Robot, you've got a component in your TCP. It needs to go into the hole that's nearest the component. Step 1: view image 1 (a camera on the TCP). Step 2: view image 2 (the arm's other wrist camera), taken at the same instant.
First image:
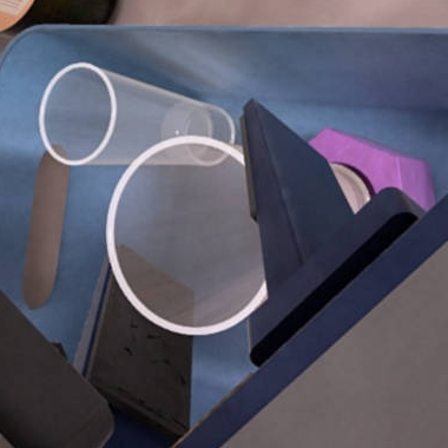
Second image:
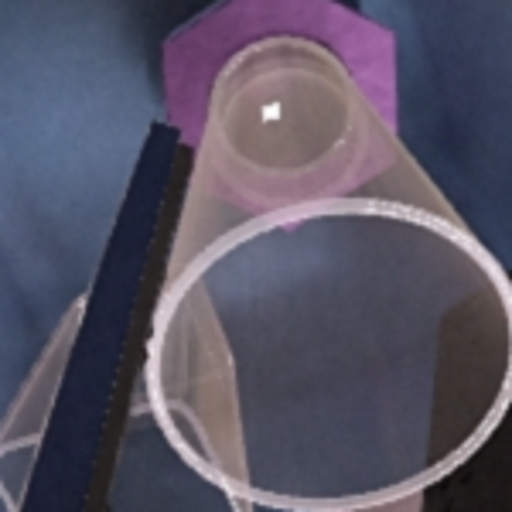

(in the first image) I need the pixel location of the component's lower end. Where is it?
(328, 208)

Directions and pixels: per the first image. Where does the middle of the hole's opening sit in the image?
(334, 208)

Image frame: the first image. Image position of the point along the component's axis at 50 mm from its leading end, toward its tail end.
(278, 217)

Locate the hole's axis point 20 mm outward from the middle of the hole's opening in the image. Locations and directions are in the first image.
(311, 208)

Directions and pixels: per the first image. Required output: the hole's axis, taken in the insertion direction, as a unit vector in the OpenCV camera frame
[0.47, 0.09, 0.88]

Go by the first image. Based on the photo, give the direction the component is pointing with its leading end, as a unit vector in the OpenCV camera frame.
[0.37, 0.04, 0.93]

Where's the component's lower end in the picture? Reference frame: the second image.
(283, 107)

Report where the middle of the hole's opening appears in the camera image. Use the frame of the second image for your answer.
(282, 104)

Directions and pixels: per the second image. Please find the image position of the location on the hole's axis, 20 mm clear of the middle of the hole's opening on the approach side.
(287, 120)

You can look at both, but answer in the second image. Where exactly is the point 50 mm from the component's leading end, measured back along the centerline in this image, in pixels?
(301, 192)

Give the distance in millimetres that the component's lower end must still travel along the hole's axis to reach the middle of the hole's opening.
4.8 mm

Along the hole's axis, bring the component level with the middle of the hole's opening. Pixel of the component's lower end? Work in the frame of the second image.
(282, 103)

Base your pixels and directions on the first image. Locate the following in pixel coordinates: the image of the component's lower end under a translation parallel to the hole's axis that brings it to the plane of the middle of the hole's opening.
(333, 208)

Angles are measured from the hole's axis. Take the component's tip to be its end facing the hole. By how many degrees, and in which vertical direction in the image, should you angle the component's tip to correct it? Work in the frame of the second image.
7° down
